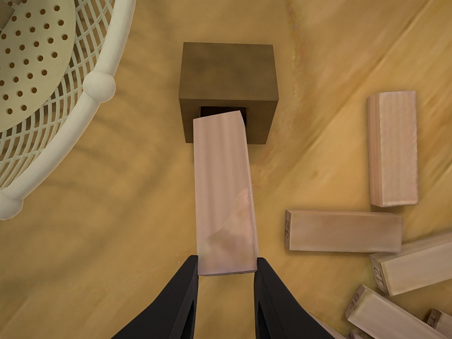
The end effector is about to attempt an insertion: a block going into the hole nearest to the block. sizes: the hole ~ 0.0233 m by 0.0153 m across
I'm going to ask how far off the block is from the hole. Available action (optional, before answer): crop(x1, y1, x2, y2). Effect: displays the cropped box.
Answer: crop(130, 0, 390, 260)
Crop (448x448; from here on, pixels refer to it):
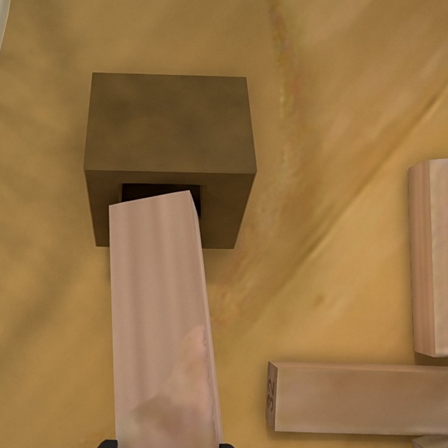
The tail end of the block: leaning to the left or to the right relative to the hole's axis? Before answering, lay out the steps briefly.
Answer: Leading end at [154, 210]
50 mm back along its center line: [168, 397]
If it were straight, that would be at [153, 393]
The difference has a component of 15.3 px to the right
At about 4.46 px/mm, that's 15.3 / 4.46 = 3.4 mm
Its tail end leans asin(3.4 / 50) = 4° that way, so its leading end points to the left
Final answer: Right
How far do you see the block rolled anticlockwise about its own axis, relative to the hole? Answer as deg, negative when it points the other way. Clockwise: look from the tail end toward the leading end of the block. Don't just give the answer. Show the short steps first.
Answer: Across its leading end, its midline runs from [116, 217] to [194, 203]
Matched to the hole, that would run from [114, 211] to [194, 208]
So it's rolled about 15° anticlockwise
Final answer: 15
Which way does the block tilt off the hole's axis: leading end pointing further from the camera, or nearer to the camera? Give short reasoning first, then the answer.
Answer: If it were straight, the block would be seen about 53° from end-on
It's seen about 57° from end-on
Its tail end leans 57 - 53 = 4° further from the camera, so its leading end points nearer to the camera
Final answer: Nearer
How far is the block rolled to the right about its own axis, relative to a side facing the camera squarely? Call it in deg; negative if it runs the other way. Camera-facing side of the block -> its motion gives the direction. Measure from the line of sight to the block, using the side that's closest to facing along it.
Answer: -12
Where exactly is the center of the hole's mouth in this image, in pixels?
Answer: [162, 202]
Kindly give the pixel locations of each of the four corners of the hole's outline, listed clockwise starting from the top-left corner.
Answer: [117, 182], [208, 184], [202, 220], [120, 218]
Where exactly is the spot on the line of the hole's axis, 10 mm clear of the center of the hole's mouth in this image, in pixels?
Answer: [162, 233]
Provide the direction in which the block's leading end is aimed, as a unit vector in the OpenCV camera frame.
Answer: [-0.07, -0.92, 0.40]
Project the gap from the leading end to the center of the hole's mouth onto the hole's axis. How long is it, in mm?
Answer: 2.7 mm
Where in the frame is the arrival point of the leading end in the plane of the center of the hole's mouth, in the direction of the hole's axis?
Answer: [154, 202]
